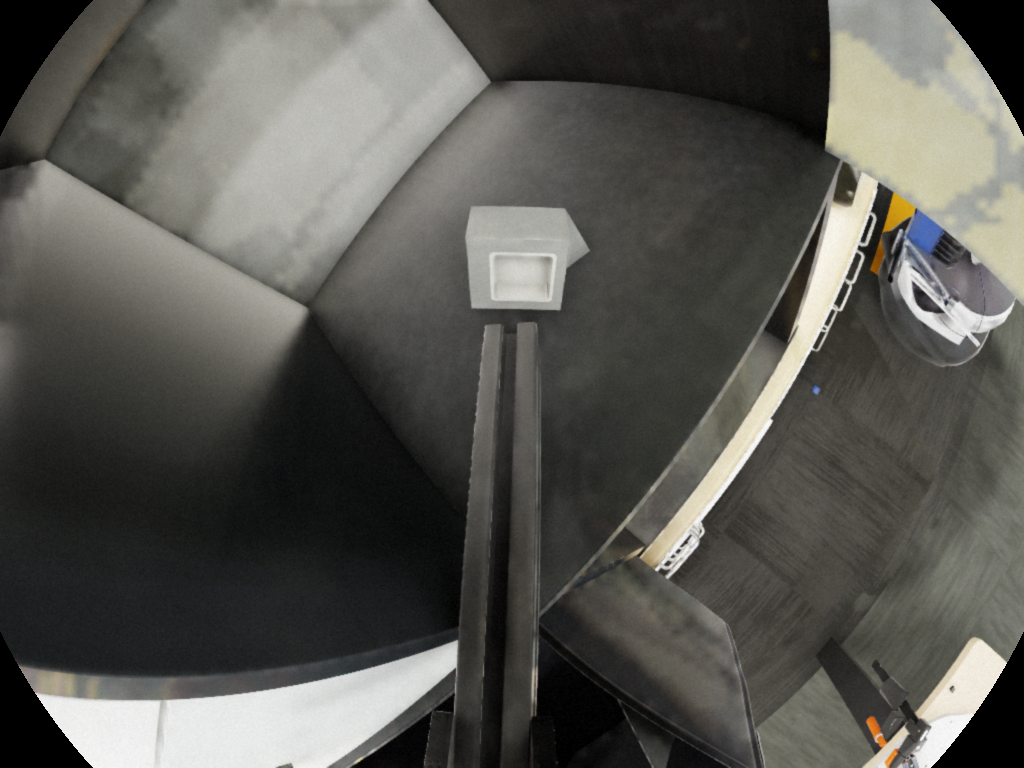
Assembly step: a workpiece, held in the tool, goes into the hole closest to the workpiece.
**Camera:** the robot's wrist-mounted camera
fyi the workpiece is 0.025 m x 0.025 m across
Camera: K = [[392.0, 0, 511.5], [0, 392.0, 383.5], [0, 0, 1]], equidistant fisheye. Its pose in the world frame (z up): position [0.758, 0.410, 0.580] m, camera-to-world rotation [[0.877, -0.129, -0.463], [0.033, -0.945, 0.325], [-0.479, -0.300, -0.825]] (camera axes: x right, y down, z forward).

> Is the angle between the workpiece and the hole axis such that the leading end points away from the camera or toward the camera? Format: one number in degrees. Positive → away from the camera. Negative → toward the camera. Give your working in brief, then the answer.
Leading end at (513, 340)
50 mm back along its center line: (509, 430)
If it were straight, that would be at (511, 430)
The difference has a component of 0.3 px toward the camera
At about 1.08 px/mm, that's 0.3 / 1.08 = 0.3 mm
Its tail end leans asin(0.3 / 50) = 0° that way
Answer: 0

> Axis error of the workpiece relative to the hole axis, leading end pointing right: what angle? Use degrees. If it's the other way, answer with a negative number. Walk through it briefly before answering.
Leading end at (513, 340)
50 mm back along its center line: (509, 430)
If it were straight, that would be at (511, 430)
The difference has a component of 1.9 px left
At about 2.36 px/mm, that's 1.9 / 2.36 = 0.8 mm
Its tail end leans asin(0.8 / 50) = 1° that way, so its leading end points right
Answer: 1

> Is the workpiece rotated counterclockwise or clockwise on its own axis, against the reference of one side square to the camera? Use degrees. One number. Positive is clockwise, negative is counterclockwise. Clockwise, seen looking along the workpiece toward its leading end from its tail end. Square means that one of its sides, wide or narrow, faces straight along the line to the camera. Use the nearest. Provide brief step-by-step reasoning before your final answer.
Across its leading end, its midline runs from (488, 342) to (538, 339)
Square to the camera, that would run from (488, 339) to (538, 341)
So it's rolled about 9° counterclockwise
Answer: -9

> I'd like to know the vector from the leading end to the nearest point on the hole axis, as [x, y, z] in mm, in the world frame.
[11.4, 4.6, 12.9]

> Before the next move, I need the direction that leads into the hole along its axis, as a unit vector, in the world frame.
[-0.14, 0.96, -0.22]

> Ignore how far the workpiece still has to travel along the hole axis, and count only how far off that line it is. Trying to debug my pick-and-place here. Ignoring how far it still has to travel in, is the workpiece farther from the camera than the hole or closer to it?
Farther

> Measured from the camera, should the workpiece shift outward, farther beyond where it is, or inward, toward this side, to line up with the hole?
Inward

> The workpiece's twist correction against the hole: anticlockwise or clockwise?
The twist correction is clockwise.

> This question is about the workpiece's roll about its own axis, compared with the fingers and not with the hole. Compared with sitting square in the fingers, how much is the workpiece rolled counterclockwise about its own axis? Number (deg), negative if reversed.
9

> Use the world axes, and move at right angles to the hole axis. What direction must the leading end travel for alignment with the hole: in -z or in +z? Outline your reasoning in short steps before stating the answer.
Move right ≈ 4.1 mm, along [0.88, 0.02, -0.47]
Move away from the camera ≈ -17.3 mm, along [-0.45, -0.26, -0.85]
z: 4.1 × -0.47 + -17.3 × -0.85 = 12.8 mm
Answer: +z

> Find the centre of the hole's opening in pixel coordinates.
(522, 278)

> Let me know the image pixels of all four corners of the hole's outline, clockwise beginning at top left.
(492, 255), (553, 256), (548, 299), (494, 298)

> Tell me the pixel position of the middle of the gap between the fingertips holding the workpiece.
(492, 729)

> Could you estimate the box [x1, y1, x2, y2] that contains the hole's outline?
[492, 255, 553, 299]

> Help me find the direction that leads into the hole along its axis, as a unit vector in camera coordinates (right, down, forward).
[0.02, -0.83, 0.56]

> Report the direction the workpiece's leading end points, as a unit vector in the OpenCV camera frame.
[0.03, -0.82, 0.57]

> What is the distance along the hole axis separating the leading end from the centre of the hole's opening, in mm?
27.4 mm

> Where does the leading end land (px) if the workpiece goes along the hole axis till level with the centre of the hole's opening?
(514, 302)
